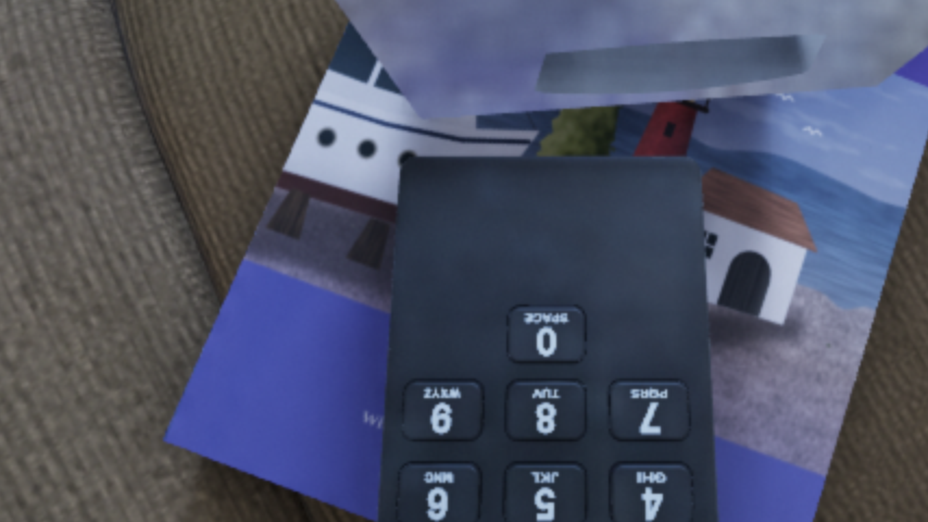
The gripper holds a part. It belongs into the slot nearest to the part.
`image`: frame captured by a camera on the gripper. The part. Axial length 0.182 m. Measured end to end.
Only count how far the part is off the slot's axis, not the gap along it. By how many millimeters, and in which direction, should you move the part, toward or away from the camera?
4 mm away from the camera
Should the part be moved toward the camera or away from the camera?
away from the camera
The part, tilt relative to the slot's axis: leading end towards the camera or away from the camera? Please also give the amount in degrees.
5.4° towards
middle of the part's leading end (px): (552, 159)
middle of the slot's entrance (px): (676, 68)
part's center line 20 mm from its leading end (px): (551, 292)
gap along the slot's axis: 15 mm
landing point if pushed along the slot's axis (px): (546, 73)
